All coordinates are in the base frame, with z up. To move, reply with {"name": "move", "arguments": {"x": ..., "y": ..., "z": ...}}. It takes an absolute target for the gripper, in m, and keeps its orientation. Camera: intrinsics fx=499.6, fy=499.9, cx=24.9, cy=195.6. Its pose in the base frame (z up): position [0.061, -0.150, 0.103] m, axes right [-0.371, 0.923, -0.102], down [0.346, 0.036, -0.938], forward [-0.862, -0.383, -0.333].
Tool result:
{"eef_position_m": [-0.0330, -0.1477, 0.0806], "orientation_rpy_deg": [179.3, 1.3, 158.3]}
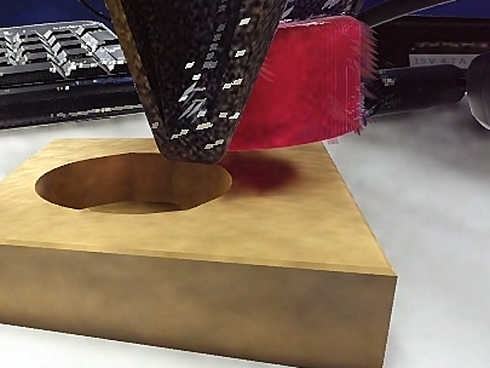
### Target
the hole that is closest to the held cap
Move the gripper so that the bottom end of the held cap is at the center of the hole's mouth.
{"name": "move", "arguments": {"x": -0.0273, "y": -0.1691, "z": 0.0740}}
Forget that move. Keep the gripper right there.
{"name": "move", "arguments": {"x": -0.0330, "y": -0.1477, "z": 0.0806}}
